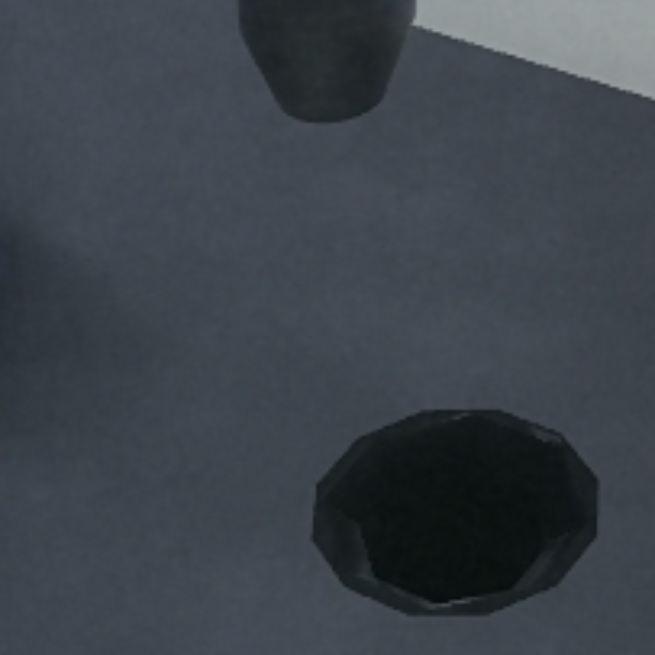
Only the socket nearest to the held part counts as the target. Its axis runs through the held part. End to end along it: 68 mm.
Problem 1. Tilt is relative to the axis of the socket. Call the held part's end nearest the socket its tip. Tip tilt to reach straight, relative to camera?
7° away from the camera.
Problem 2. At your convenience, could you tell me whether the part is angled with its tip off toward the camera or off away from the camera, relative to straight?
Toward
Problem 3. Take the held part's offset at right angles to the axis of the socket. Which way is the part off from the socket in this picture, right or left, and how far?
Left, 5.4 mm
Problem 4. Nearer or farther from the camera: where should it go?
nearer
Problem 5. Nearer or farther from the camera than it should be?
farther
